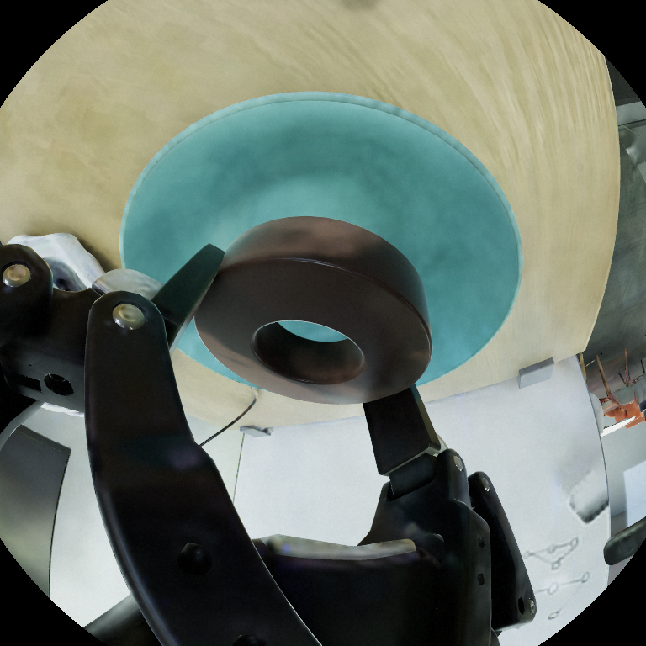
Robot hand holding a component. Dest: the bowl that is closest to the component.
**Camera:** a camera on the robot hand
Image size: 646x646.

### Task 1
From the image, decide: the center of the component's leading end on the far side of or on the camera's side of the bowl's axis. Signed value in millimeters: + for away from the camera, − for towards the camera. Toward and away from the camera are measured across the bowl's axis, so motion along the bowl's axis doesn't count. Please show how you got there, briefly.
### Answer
Leading end at (317, 311), bowl at (311, 325)
Gap along the axis ≈ 6.7 mm
Pushed straight in, it lands at (318, 297)
Its miss has a component of 28.3 px towards the camera
Scale that way ≈ 1.63 px/mm
Offset = 28.3 / 1.63 = 17.4 mm
So: -17.4
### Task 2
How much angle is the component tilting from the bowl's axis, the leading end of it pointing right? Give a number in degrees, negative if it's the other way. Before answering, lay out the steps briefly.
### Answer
Leading end at (317, 311)
10 mm back along its center line: (311, 334)
If it were straight, that would be at (314, 335)
The difference has a component of 2.8 px left
At about 3.09 px/mm, that's 2.8 / 3.09 = 0.9 mm
Its rear end leans asin(0.9 / 10) = 5° that way, so its leading end points right
So: 5
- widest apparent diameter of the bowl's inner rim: 395 px
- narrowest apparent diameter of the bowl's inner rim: 293 px
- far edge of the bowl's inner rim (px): (304, 397)
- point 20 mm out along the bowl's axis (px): (306, 368)
